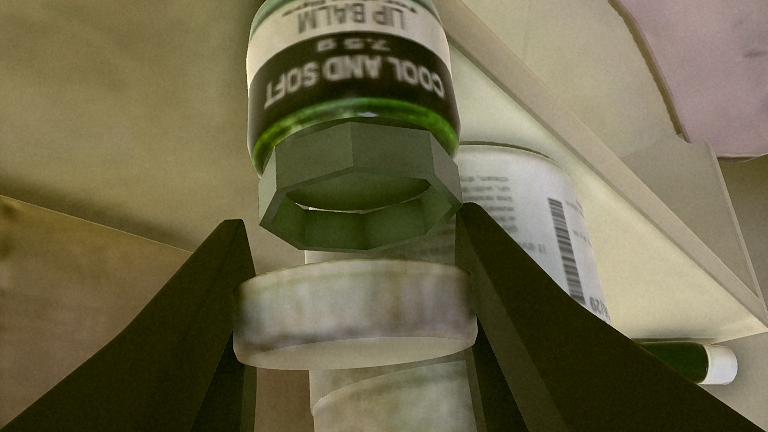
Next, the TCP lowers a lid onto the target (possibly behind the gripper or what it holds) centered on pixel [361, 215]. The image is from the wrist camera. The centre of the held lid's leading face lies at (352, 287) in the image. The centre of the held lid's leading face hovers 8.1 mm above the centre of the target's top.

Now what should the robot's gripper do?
Tilt the lid's back end 7 deg toward the viewer, pivoting on its leading end. Move the lid 1.9 mm to the right and 5.7 mm toward the viewer. Then slide it straight on.
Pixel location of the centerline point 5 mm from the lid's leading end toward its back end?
(355, 324)
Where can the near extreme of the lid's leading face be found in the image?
(349, 257)
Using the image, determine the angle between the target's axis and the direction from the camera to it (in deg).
65
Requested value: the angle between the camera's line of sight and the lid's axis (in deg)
78
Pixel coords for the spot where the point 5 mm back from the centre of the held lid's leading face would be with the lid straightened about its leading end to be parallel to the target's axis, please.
(355, 322)
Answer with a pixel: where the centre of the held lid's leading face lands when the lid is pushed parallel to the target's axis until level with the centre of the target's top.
(348, 233)
